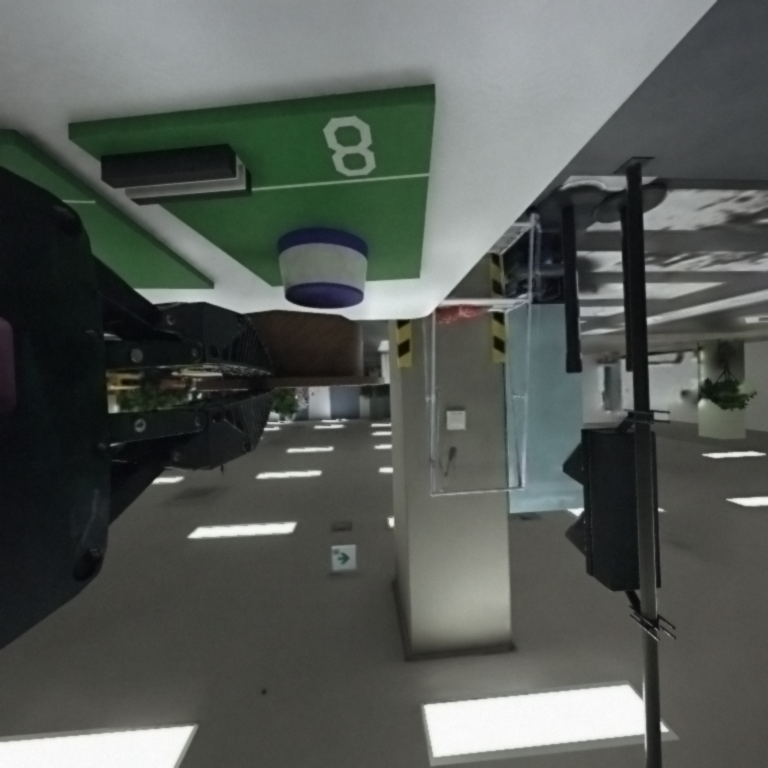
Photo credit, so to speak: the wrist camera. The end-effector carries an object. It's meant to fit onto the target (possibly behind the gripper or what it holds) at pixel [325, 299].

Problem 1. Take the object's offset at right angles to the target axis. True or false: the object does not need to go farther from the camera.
True

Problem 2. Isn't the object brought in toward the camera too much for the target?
No

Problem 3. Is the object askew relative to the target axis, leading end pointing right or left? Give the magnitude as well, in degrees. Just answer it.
1° left

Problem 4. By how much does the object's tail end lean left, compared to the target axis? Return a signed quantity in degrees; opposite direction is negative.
-1

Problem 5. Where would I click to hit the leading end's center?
(292, 326)

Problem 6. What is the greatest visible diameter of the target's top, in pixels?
78

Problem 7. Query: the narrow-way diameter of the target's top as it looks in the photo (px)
22

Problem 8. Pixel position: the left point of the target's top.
(284, 297)

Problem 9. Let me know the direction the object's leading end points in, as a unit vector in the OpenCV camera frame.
[-0.04, -1.00, 0.00]

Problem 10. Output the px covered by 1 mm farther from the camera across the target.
0.4

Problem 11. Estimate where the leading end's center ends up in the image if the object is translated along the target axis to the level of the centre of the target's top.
(292, 305)

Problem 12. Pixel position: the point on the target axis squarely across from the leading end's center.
(325, 321)
